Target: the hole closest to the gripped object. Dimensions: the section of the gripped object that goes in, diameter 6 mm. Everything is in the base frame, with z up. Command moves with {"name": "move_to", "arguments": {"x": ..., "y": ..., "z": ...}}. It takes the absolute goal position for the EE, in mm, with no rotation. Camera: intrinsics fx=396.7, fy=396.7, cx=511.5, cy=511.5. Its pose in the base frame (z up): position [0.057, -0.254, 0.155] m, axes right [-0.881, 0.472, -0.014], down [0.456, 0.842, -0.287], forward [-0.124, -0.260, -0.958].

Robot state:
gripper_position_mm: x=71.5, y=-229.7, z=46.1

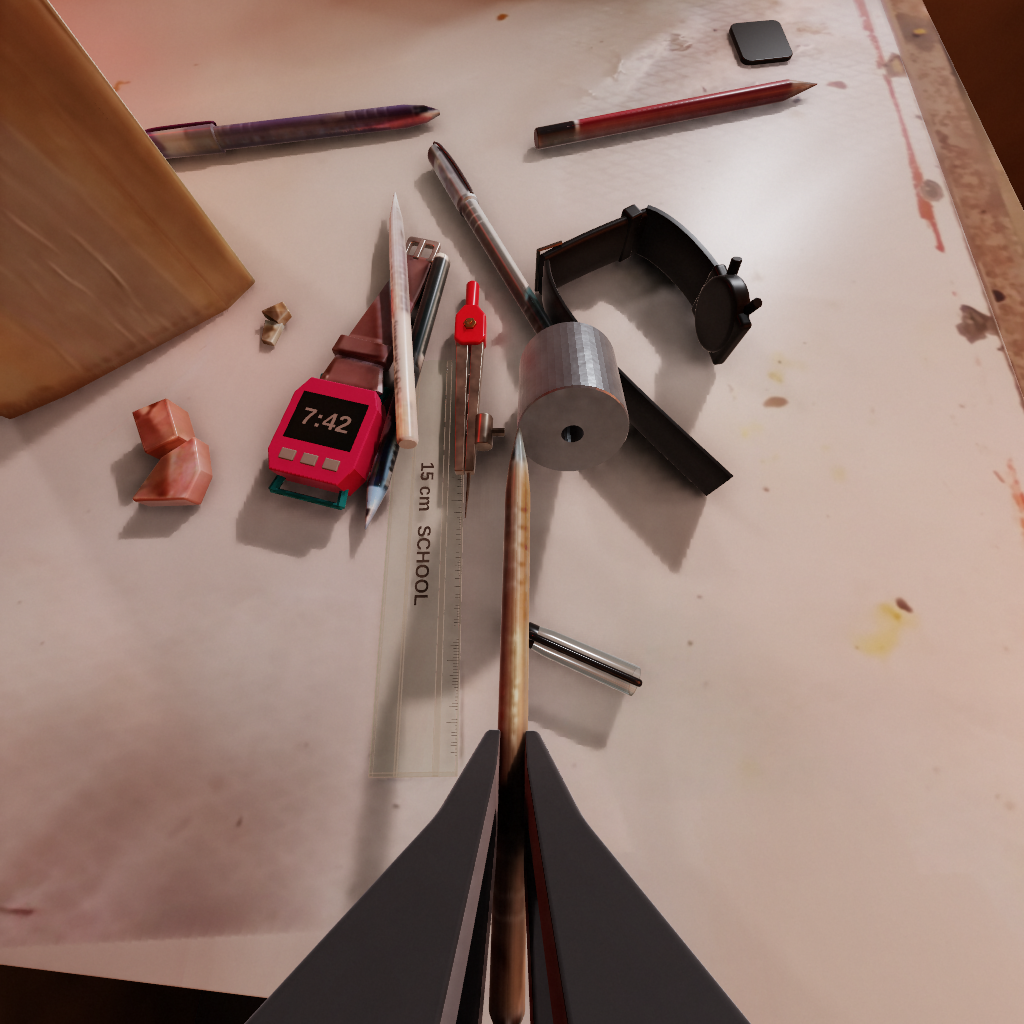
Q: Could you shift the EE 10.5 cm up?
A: {"name": "move_to", "arguments": {"x": 71.5, "y": -229.7, "z": 151.1}}
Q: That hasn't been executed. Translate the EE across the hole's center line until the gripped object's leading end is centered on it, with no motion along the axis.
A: {"name": "move_to", "arguments": {"x": 57.3, "y": -219.6, "z": 41.7}}
